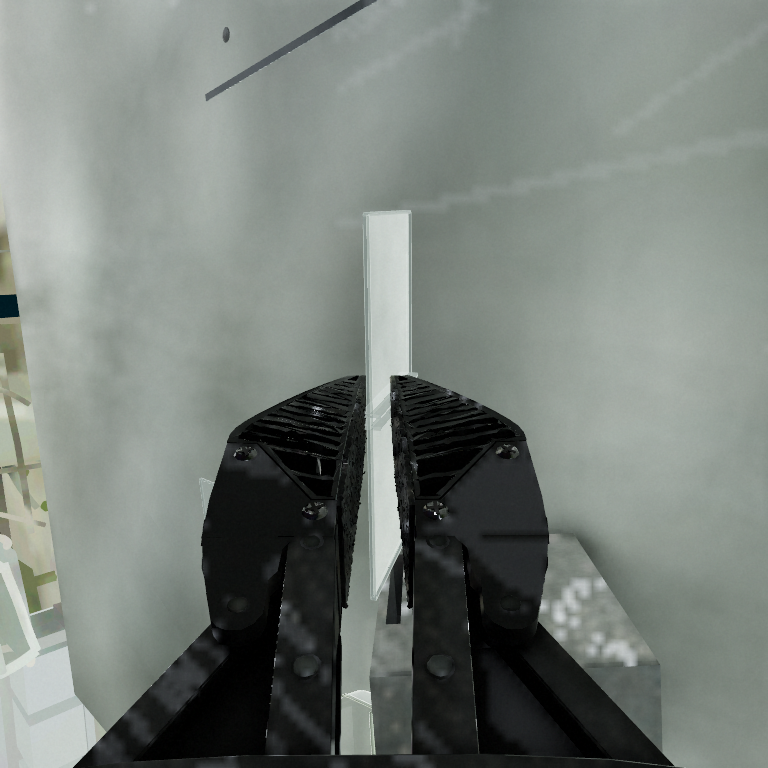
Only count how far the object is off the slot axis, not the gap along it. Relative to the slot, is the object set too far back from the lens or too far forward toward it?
Too far back from the lens, 5.1 mm.

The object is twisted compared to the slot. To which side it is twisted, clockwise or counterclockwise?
Clockwise

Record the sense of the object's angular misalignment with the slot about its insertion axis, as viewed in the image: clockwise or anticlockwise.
clockwise

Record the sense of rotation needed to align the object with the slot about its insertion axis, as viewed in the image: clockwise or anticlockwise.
anticlockwise

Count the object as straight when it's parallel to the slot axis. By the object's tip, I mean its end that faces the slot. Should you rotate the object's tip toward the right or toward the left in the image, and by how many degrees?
Toward the right, 3°

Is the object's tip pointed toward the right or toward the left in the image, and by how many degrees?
Toward the left, 3°

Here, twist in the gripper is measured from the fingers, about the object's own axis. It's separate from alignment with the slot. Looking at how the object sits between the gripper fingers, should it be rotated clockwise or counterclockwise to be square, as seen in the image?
Counterclockwise

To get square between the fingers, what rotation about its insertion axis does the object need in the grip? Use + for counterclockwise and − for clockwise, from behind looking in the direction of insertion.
15°

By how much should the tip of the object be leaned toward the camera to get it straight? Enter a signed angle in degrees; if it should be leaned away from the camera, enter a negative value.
8°

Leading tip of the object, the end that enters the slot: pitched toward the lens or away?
Away
